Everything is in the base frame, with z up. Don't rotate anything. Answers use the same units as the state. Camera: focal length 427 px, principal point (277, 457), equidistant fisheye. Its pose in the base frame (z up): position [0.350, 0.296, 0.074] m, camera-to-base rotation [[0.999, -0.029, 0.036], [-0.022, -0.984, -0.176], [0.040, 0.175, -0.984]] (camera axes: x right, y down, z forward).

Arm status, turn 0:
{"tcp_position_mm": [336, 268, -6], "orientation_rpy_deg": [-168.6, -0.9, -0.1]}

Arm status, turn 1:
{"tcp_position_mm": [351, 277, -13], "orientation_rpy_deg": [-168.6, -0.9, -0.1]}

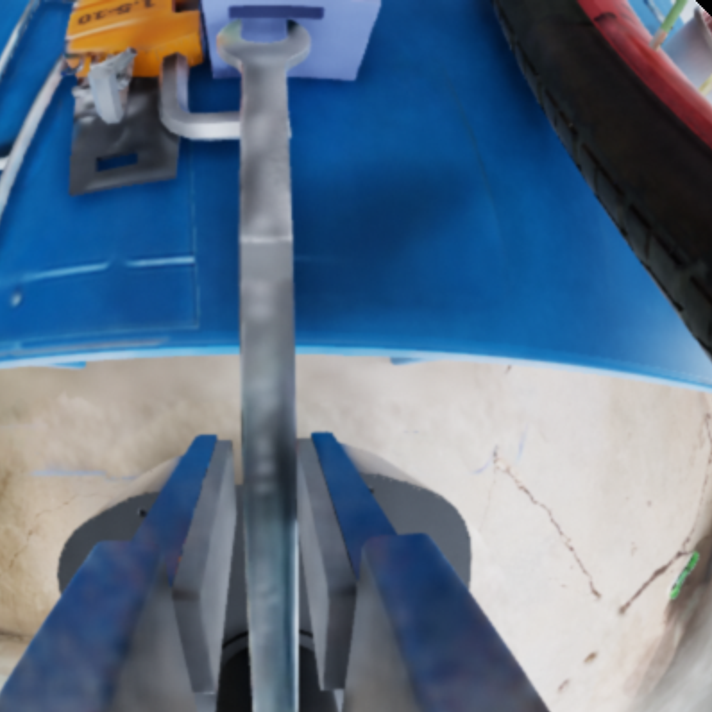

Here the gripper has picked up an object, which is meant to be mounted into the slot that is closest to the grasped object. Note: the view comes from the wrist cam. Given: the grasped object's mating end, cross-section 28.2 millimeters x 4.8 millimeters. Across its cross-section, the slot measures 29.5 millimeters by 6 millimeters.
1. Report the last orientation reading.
[-168.6, -0.9, -0.1]
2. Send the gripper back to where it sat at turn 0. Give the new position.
[336, 268, -6]
